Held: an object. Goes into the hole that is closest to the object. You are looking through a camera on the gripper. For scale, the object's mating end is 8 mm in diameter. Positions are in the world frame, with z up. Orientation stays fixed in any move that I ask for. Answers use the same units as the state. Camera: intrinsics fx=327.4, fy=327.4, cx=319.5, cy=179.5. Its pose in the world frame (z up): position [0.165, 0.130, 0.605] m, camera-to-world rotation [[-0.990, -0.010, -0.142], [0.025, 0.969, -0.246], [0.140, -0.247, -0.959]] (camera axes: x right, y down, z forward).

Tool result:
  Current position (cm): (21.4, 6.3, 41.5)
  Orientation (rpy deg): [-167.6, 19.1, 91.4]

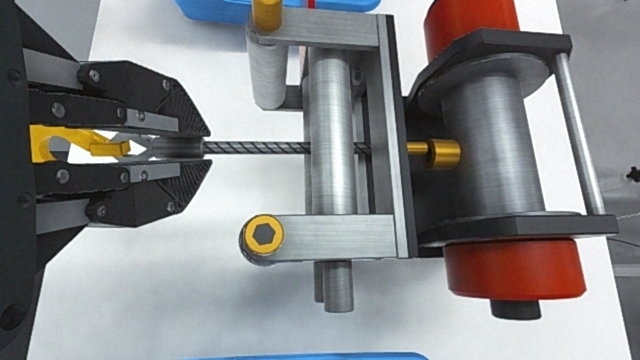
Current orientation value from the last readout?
[-167.6, 19.1, 91.4]
